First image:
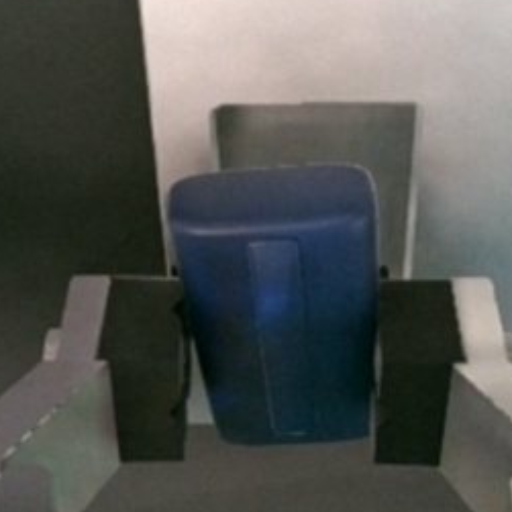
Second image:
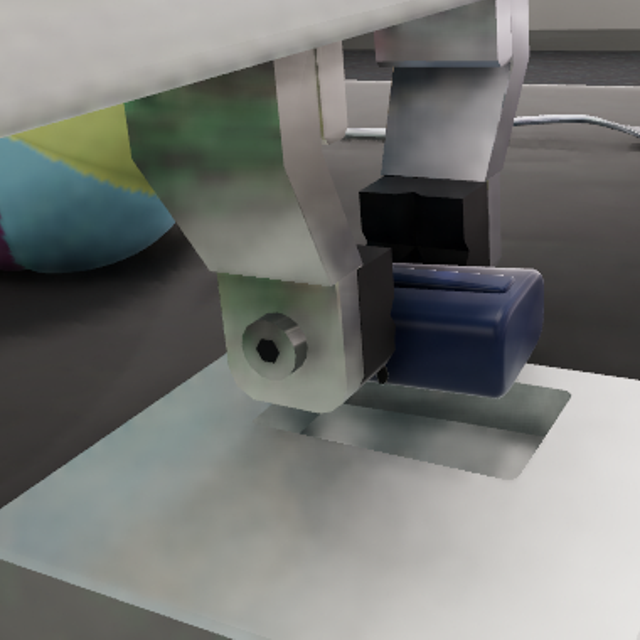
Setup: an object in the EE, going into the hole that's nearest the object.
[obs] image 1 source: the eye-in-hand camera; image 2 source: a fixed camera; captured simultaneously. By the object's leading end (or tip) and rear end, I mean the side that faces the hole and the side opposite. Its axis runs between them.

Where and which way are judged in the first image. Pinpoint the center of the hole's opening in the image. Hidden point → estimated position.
(316, 230)
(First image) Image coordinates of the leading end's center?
(282, 279)
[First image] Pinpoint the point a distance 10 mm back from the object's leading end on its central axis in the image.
(281, 330)
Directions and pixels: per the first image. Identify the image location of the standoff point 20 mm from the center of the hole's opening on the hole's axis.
(318, 332)
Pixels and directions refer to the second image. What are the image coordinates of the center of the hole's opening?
(411, 408)
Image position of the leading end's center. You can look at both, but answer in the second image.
(397, 357)
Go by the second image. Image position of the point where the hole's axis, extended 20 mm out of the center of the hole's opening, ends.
(405, 277)
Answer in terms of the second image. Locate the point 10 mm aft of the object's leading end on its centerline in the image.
(394, 294)
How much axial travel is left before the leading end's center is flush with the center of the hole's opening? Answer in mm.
5 mm
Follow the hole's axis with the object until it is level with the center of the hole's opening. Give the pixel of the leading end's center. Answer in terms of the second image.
(399, 390)
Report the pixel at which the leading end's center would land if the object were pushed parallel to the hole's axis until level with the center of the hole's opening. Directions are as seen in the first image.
(282, 254)
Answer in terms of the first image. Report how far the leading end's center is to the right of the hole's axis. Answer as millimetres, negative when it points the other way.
-4
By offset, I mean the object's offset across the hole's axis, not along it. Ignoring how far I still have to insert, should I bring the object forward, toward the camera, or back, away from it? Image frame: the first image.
I should bring it forward.
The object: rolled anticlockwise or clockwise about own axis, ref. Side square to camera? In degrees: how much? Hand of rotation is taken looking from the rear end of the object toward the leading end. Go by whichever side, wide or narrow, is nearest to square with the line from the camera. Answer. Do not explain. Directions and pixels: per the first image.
Anticlockwise, 6 degrees
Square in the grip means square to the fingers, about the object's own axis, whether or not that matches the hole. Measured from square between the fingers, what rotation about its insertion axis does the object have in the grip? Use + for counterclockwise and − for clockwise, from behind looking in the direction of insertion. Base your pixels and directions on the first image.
6°
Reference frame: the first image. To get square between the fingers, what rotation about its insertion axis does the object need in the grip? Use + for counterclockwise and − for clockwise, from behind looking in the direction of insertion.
-6°
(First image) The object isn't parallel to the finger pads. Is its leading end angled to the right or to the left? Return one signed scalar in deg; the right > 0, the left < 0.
1
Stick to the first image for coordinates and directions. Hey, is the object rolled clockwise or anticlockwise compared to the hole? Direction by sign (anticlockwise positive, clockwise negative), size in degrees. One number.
4
